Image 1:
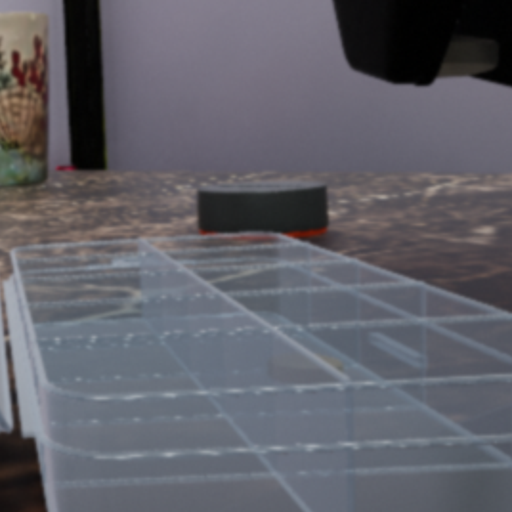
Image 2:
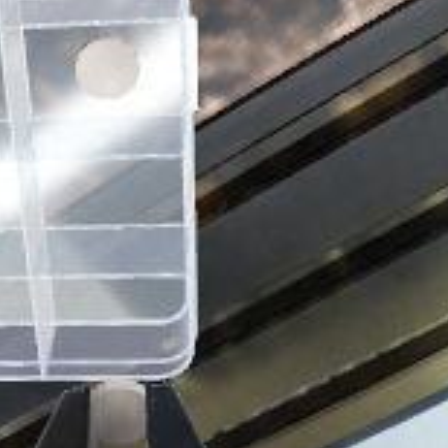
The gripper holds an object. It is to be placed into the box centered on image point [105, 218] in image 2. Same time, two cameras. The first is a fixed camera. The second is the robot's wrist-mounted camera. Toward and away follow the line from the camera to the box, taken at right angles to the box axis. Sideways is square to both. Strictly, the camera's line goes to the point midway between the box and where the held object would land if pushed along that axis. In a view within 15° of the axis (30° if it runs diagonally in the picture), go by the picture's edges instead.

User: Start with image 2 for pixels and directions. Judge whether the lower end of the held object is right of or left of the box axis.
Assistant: right
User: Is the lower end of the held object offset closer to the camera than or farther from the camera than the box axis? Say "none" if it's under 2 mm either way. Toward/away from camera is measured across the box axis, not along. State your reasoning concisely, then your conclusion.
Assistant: Image 2: leading end at x=119, y=402, box at x=105, y=218
Image 1: leading end at x=438, y=77, box at x=353, y=304
Let g be the gap along the axis, d the offset away from image 2's camera, and s the offset to the right in image 2
s ≈ 6.1 mm
In image 2 it looks 29.9 mm out along the axis: 0.48 g + 0.88 d - 0.03 s = 29.9
In image 1 it looks 27.1 mm out along the axis: 0.98 g - 0.2 d + 0.04 s = 27.1
Solving: g = 30.9 mm, d = 17.3 mm
Answer: farther
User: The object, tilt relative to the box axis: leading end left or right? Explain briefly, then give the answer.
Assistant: Leading end at x=119, y=402
10 mm back along its center line: x=121, y=442
If it were straight, that would be at x=116, y=442
The difference has a component of 5.2 px right
At about 6.3 px/mm, that's 5.2 / 6.3 = 0.8 mm
Its back end leans asin(0.8 / 10) = 5° that way, so its leading end points left
Answer: left
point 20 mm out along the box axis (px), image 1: x=350, y=164
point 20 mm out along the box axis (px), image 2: x=97, y=275
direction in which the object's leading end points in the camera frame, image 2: [0.00, -0.59, 0.81]
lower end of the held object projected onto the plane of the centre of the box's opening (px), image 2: x=128, y=300
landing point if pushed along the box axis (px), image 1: x=442, y=331
